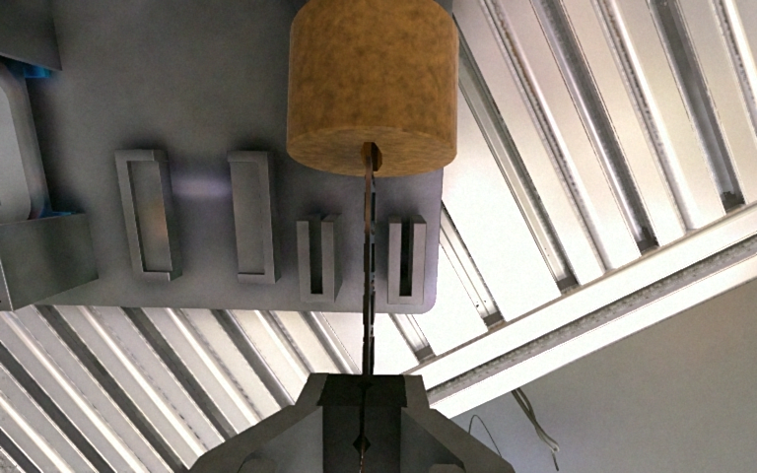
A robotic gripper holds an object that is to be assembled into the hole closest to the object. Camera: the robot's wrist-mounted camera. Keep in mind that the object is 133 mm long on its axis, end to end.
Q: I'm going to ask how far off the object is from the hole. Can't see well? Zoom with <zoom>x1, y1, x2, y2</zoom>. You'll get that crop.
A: <zoom>210, 70, 530, 390</zoom>
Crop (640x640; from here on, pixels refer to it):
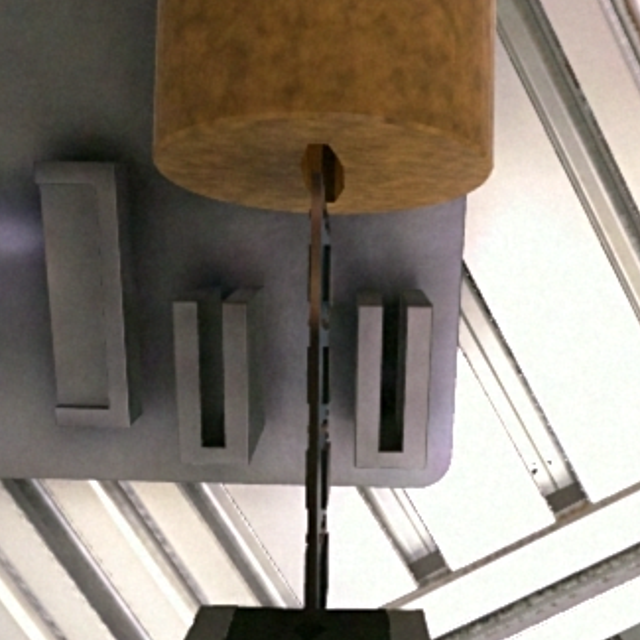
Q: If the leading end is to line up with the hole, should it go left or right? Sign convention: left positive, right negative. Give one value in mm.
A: 0
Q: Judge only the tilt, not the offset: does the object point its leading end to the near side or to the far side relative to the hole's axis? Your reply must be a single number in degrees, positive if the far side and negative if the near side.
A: 1
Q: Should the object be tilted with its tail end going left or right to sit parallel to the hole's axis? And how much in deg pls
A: 1 deg left
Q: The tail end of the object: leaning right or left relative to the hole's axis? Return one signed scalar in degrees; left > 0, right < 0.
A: -1
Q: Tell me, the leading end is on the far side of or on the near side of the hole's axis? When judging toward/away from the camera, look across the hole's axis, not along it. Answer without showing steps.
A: Near side
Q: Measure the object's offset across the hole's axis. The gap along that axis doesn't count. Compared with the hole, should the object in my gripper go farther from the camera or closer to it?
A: It should go farther from the camera.
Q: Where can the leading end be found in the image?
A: (322, 201)
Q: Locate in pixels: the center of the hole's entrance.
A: (323, 178)
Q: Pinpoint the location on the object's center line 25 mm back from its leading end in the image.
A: (320, 360)
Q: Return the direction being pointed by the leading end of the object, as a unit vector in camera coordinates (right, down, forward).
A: [0.01, -1.00, 0.05]
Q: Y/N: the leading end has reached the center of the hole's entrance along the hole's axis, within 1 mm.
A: No
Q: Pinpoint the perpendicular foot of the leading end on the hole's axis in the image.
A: (323, 205)
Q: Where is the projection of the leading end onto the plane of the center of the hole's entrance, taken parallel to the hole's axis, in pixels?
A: (322, 173)
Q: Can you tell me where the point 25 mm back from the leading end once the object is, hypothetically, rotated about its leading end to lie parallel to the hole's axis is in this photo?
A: (318, 360)
